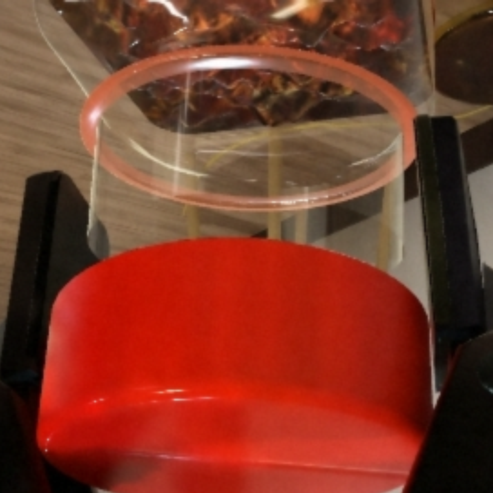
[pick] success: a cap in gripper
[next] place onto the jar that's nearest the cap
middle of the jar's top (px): (250, 151)
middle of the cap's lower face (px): (239, 337)
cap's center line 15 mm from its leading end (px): (236, 431)
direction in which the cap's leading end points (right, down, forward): [0.03, -0.91, 0.42]
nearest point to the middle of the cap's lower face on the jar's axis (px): (242, 344)
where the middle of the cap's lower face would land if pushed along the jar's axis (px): (247, 137)
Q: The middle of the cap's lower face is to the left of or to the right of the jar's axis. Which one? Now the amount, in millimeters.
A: 0.5 mm left
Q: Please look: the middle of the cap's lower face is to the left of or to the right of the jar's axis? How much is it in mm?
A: 0.5 mm left
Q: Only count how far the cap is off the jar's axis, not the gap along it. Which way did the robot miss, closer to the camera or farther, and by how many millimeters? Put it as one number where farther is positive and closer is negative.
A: -4.9 mm
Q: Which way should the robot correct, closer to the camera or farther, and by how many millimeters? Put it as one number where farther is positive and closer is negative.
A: +4.9 mm
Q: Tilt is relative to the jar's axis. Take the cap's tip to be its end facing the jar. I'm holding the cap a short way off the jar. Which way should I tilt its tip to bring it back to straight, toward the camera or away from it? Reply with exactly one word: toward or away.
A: toward
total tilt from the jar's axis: 13.2 degrees
